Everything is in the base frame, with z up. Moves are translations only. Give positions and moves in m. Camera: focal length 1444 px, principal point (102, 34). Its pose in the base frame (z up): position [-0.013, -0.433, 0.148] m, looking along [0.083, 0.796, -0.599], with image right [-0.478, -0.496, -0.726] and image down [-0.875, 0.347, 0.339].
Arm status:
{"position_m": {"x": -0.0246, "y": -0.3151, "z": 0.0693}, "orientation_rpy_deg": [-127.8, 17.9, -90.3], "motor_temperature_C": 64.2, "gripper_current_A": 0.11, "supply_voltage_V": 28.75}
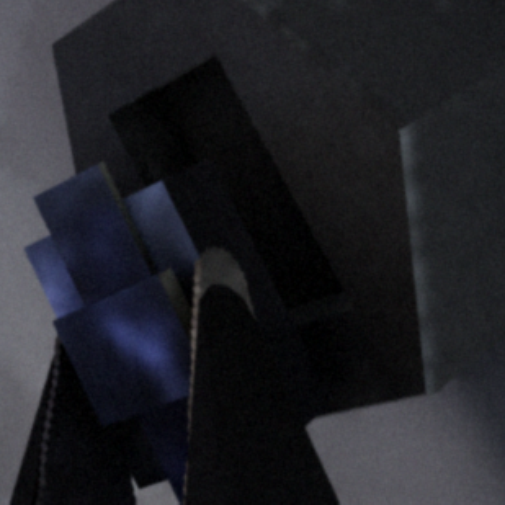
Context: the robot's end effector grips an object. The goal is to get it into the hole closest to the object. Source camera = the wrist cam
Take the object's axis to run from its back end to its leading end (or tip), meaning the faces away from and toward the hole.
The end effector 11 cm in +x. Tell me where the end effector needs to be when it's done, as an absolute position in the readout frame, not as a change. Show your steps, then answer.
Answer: Now at {"x": -0.0246, "y": -0.3151, "z": 0.0693}
Move by {"x": 0.1100, "y": 0.0000, "z": 0.0000}
x: -0.0246 + 0.1100 = 0.0854
y: -0.3151 + 0.0000 = -0.3151
z: 0.0693 + 0.0000 = 0.0693
Final answer: {"x": 0.0854, "y": -0.3151, "z": 0.0693}
